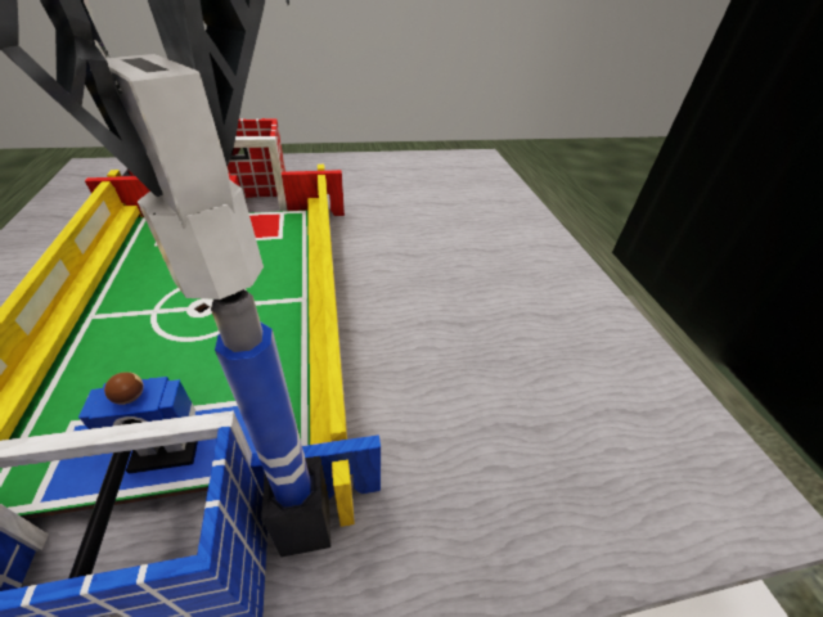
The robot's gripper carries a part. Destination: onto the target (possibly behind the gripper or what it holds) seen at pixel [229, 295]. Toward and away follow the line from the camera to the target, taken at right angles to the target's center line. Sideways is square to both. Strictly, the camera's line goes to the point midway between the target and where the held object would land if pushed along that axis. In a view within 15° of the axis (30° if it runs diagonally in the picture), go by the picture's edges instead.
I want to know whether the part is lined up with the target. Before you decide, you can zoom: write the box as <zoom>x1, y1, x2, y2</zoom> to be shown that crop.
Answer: <zoom>110, 150, 310, 350</zoom>
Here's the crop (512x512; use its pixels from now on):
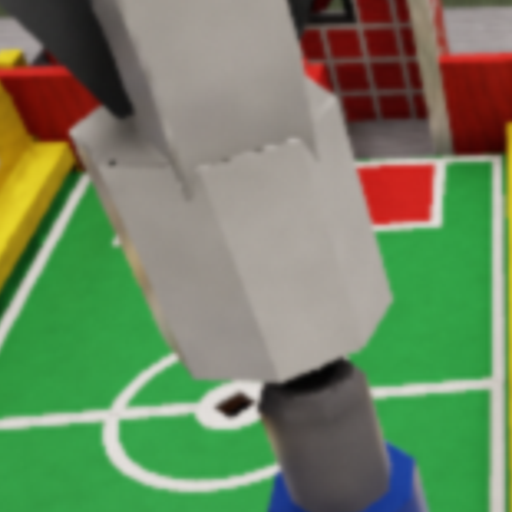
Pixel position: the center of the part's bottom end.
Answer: [282, 322]
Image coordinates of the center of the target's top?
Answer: [306, 372]
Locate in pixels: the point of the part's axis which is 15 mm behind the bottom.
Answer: [220, 150]
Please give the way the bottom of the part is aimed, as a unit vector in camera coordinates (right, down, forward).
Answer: [0.00, 0.77, 0.64]
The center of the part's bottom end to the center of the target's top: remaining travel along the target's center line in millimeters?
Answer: 2.4 mm
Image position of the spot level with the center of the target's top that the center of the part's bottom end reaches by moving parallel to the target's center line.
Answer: [290, 345]
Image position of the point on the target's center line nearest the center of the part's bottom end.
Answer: [299, 349]
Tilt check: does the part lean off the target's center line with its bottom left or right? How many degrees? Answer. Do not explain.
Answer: 1° right
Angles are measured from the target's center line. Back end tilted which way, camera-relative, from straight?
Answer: Away from the camera.
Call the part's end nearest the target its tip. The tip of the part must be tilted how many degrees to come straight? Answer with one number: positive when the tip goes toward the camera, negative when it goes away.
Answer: -4°
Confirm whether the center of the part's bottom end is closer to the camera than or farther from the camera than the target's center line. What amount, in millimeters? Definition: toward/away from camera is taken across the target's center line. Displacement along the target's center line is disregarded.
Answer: 4.0 mm farther
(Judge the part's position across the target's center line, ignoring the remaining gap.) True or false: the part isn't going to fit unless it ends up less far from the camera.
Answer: True
